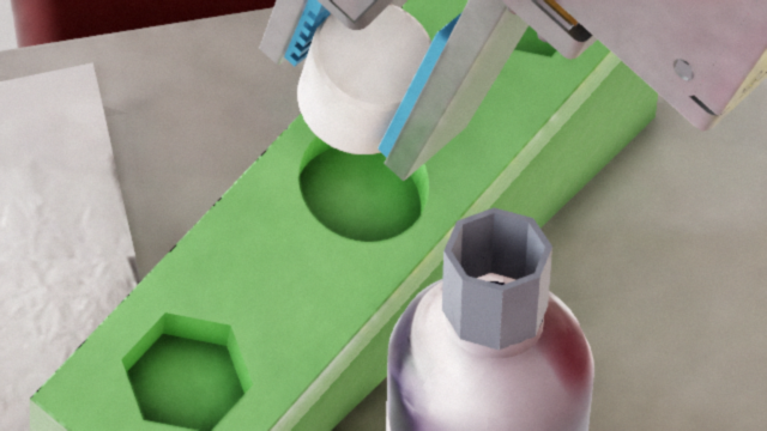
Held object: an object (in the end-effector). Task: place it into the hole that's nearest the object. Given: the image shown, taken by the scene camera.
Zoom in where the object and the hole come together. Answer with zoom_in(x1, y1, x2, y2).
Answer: zoom_in(100, 20, 460, 380)
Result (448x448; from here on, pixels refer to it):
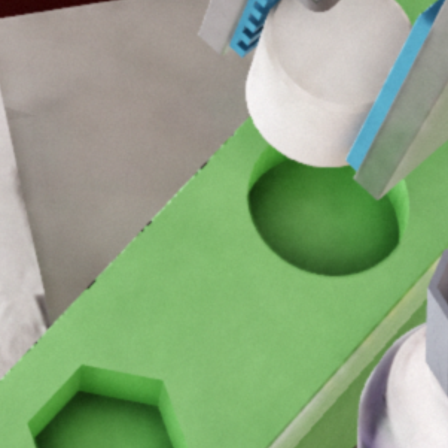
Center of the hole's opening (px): (328, 200)
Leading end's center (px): (320, 99)
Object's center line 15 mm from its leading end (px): (334, 61)
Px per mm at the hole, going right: 5.3
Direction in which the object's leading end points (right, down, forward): [-0.17, 0.40, 0.90]
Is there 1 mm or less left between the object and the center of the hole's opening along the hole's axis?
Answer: No
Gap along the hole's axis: 32 mm
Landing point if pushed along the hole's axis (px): (301, 171)
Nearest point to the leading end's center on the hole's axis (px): (348, 129)
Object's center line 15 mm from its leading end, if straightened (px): (329, 62)
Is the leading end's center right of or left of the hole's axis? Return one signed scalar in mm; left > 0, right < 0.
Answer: 6
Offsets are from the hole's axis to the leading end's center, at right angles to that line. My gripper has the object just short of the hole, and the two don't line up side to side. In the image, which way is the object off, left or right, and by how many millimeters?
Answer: Left, 6 mm
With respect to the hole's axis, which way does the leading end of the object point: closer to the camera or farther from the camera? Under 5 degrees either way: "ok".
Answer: ok
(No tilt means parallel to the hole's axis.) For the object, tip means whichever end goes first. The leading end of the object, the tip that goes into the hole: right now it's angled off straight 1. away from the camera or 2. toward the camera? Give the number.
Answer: 2
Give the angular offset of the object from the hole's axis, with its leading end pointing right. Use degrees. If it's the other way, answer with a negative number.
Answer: -3
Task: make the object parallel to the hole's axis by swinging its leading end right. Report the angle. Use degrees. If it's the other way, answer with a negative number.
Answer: 3
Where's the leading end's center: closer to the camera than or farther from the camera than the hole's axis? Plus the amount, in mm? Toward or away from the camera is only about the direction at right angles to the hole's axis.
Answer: 4 mm farther
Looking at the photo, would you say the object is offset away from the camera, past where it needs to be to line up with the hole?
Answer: Yes
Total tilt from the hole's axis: 3 degrees
